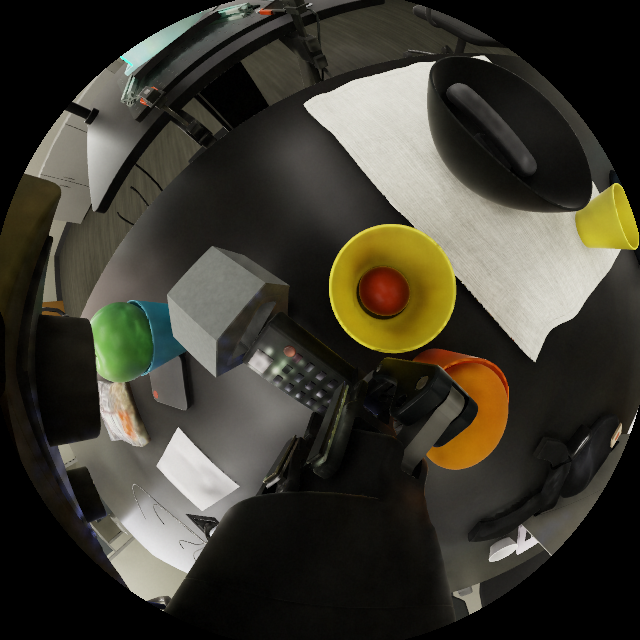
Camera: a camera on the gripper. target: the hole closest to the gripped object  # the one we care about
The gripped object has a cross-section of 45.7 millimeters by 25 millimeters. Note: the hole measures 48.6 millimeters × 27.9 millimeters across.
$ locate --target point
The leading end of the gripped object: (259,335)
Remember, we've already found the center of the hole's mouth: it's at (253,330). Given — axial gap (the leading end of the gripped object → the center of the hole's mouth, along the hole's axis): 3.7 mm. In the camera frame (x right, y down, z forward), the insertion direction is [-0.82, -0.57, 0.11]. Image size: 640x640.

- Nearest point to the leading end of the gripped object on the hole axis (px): (257,333)
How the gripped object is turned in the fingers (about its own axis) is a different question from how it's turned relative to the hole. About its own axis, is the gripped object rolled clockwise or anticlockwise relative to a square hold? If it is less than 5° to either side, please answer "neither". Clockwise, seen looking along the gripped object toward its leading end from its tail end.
Anticlockwise
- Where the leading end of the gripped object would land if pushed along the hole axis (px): (255,332)
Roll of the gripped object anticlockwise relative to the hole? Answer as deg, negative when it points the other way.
13
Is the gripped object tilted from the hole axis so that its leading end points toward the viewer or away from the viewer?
Toward
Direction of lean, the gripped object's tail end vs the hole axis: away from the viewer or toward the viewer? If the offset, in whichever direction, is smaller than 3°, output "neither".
Away
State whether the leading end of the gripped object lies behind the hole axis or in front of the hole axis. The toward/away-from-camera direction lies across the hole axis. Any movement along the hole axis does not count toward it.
Behind
